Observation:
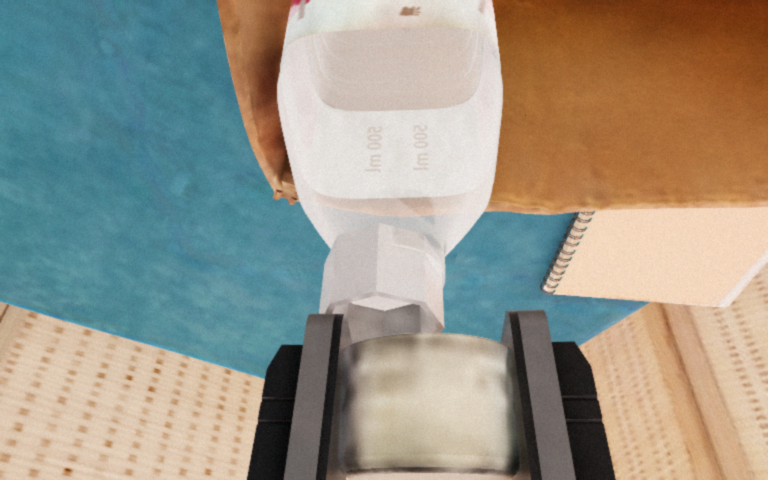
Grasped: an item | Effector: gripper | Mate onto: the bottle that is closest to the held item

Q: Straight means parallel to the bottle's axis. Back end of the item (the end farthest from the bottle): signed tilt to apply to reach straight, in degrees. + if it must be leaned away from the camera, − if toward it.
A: -16°
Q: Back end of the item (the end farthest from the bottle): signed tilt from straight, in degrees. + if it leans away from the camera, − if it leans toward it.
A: 16°
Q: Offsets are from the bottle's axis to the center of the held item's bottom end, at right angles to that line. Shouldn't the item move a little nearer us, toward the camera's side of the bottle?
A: No
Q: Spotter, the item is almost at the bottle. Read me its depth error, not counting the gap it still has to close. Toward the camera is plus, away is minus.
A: +6.4 mm
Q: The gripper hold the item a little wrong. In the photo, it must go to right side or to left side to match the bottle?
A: Left side
